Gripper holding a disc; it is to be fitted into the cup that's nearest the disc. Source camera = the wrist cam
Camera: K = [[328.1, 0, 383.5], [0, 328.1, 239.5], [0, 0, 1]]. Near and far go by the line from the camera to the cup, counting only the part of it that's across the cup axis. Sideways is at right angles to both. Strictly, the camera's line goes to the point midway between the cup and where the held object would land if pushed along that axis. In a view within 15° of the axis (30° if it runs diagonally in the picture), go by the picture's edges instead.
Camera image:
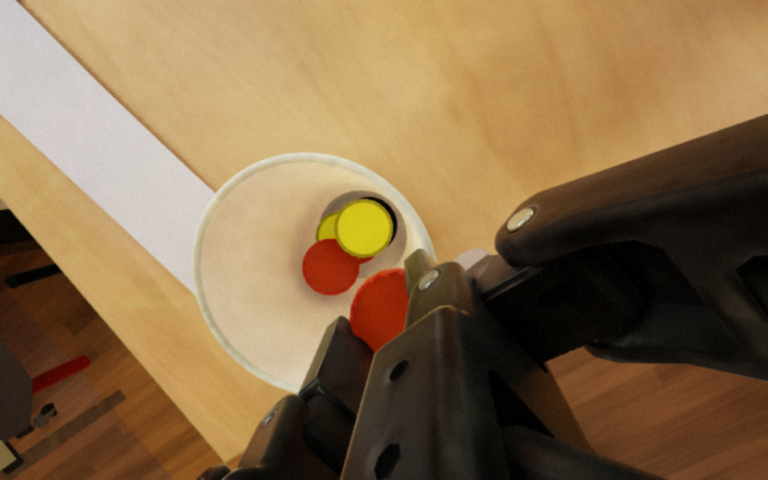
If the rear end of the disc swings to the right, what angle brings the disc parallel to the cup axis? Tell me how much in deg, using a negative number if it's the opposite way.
-3
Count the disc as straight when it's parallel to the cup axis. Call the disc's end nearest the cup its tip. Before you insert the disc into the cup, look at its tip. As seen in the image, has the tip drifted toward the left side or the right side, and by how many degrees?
The left side, 3 degrees
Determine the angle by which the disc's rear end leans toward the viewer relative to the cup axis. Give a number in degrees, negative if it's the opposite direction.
3
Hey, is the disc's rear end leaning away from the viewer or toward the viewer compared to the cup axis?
Toward
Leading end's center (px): (398, 312)
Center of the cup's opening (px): (308, 283)
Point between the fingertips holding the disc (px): (393, 308)
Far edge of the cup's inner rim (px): (260, 374)
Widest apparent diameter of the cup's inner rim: 241 px
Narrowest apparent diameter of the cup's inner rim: 219 px
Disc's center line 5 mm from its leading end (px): (398, 318)
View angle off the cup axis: 27°
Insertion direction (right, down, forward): [0.12, -0.19, 0.98]
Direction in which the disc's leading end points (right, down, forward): [0.04, -0.17, 0.99]
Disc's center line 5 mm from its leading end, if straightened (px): (396, 318)
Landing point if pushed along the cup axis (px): (398, 310)
